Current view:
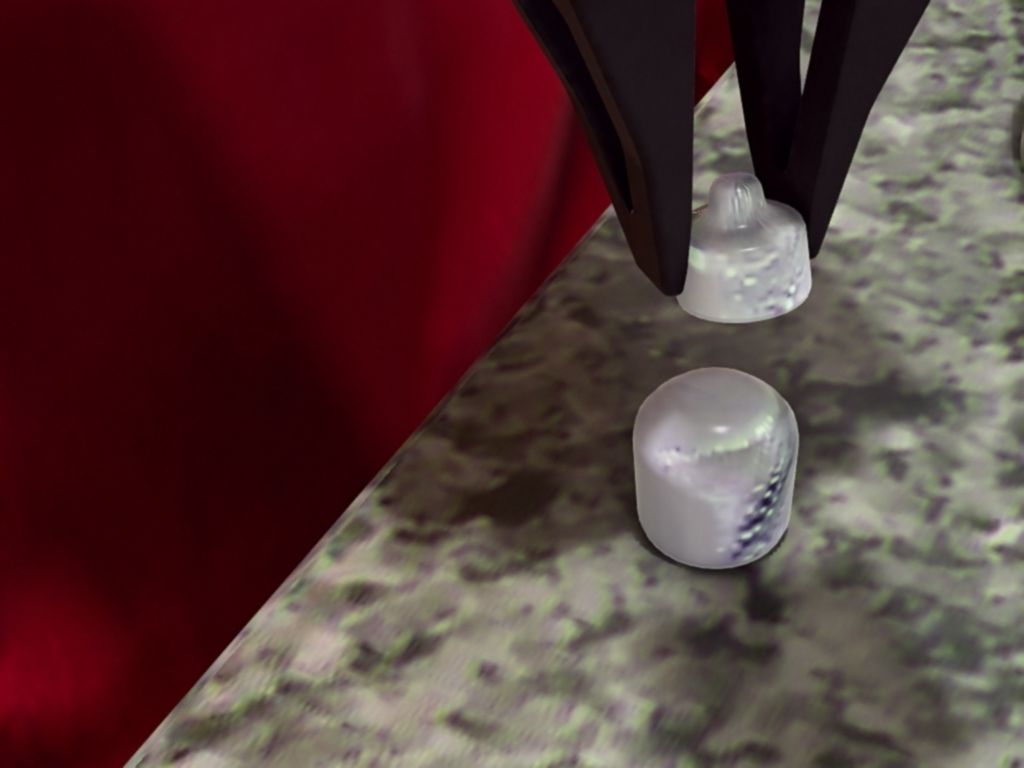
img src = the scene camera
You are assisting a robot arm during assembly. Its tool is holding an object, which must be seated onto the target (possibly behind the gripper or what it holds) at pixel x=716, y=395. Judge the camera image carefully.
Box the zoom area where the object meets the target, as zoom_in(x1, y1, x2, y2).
zoom_in(550, 140, 950, 540)
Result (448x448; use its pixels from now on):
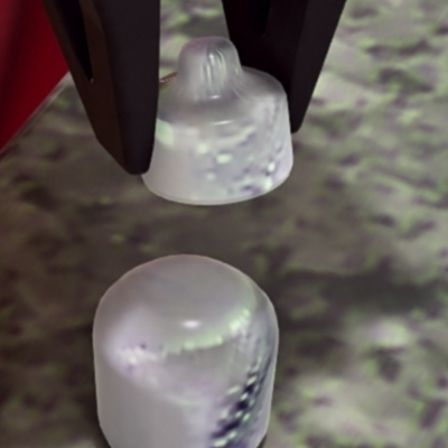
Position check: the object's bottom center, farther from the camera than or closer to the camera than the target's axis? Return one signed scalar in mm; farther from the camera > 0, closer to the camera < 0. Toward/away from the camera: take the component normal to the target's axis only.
0
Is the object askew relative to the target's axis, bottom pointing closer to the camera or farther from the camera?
Closer
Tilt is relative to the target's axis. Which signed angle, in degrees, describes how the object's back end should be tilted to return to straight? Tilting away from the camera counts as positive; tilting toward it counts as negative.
-12°
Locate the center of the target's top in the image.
x=186, y=286
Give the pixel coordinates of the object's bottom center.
x=216, y=172
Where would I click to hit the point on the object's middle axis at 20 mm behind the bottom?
x=207, y=50
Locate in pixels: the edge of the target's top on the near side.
x=185, y=323
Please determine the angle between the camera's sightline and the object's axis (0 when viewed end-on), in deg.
63 degrees
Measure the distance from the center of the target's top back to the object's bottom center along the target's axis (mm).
23 mm
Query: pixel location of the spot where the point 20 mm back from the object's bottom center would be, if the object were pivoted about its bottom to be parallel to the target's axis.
x=220, y=64
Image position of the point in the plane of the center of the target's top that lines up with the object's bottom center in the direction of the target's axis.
x=213, y=287
